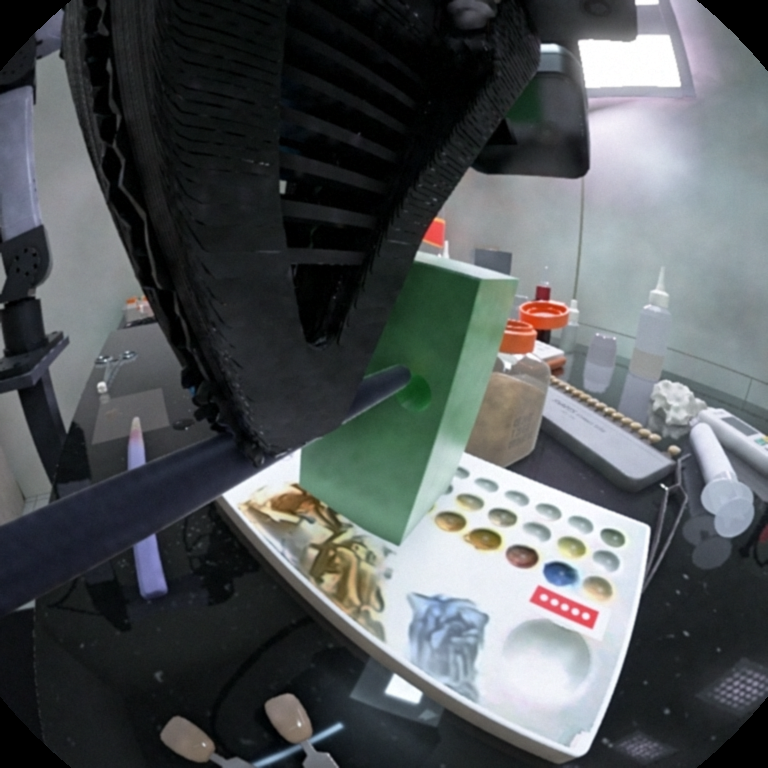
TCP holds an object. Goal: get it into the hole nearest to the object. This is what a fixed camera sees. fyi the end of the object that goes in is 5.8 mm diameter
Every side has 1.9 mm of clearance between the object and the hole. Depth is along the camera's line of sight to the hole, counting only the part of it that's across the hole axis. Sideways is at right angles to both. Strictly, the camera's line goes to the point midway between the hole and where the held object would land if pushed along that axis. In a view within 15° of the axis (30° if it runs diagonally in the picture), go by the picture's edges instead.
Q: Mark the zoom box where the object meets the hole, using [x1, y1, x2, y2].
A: [340, 300, 480, 440]
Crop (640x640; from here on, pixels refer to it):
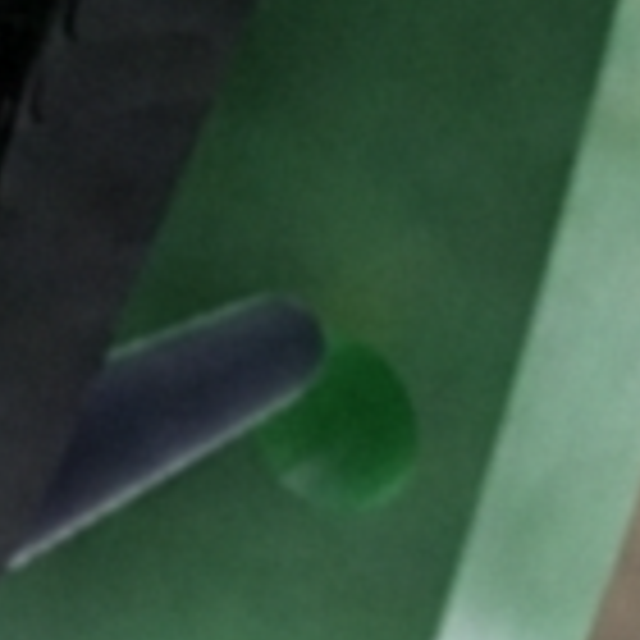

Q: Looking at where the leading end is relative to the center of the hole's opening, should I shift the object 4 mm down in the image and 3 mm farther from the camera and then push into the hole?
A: Not yet. Swing the object's back end 4° closer to the camera, pivoting on its leading end. Then make that move, and push it straight in.
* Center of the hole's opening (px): [331, 423]
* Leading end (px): [296, 336]
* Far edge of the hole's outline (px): [264, 460]
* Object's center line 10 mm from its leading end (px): [166, 399]
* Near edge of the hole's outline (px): [403, 383]
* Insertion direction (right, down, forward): [0.54, -0.28, 0.80]
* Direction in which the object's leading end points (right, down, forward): [0.59, -0.29, 0.75]
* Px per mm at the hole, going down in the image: 19.9
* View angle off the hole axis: 34°
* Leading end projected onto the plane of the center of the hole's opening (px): [332, 317]
